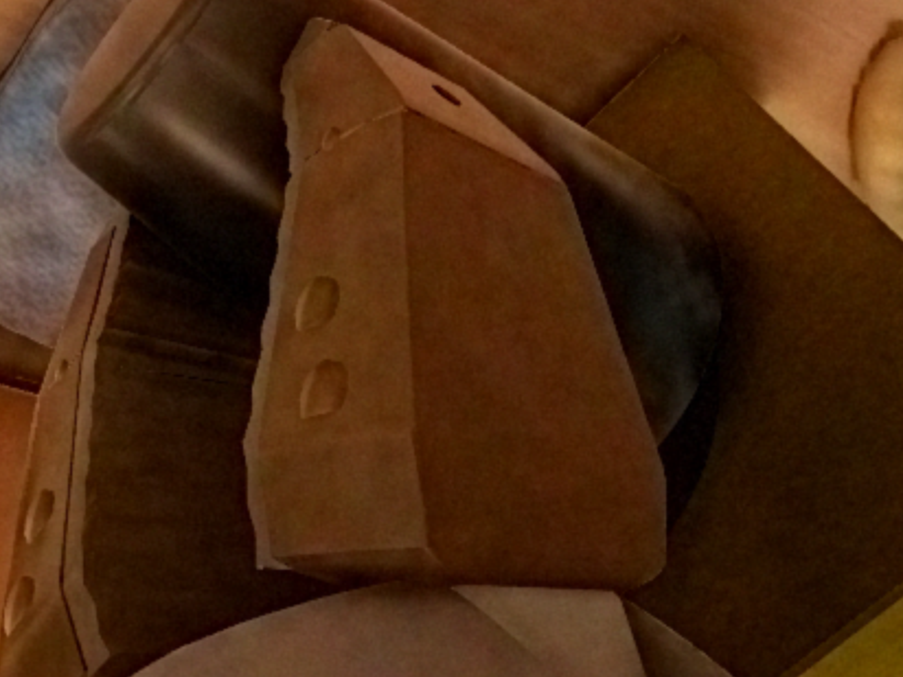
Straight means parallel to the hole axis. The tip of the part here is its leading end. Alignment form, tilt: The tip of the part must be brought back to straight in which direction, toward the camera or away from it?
The tip must be brought back 5° away from the camera.
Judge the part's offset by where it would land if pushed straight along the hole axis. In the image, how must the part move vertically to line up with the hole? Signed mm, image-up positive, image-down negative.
-14.3 mm
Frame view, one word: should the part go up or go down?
down
